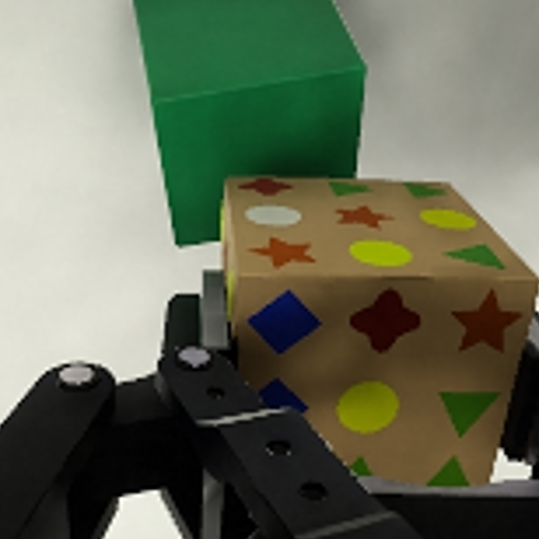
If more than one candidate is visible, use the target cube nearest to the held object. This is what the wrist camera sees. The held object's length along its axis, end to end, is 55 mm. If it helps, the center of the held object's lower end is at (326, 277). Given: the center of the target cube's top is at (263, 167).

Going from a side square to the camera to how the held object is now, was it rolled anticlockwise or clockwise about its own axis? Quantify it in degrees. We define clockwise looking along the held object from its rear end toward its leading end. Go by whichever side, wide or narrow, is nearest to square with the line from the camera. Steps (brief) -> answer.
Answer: Across its leading end, its midline runs from (220, 275) to (431, 280)
Square to the camera, that would run from (226, 311) to (430, 243)
So it's rolled about 23° clockwise
Final answer: 23 degrees clockwise

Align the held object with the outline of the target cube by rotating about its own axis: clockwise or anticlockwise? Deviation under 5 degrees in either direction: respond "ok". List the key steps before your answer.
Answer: Across its leading end, its midline runs from (220, 275) to (431, 280)
Matched to the target cube, that would run from (221, 289) to (432, 266)
So it's rolled about 9° clockwise
Final answer: Anticlockwise

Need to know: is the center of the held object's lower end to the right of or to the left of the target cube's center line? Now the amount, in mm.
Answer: 6.3 mm right

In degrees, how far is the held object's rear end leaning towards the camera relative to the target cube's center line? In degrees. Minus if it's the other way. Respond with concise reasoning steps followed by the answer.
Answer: If it were straight, the held object would be seen about 52° from end-on
It's seen about 27° from end-on
Its rear end leans 52 - 27 = 25° nearer to the camera, so its leading end points further from the camera
Final answer: 25

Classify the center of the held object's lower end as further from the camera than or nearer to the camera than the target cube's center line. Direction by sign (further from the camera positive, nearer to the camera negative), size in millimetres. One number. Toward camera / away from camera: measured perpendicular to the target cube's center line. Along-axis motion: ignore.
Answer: 24.3
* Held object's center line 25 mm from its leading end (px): (343, 327)
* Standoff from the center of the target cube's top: 19.7 mm
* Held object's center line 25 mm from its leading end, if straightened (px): (354, 358)
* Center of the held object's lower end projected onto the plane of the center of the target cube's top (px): (307, 223)
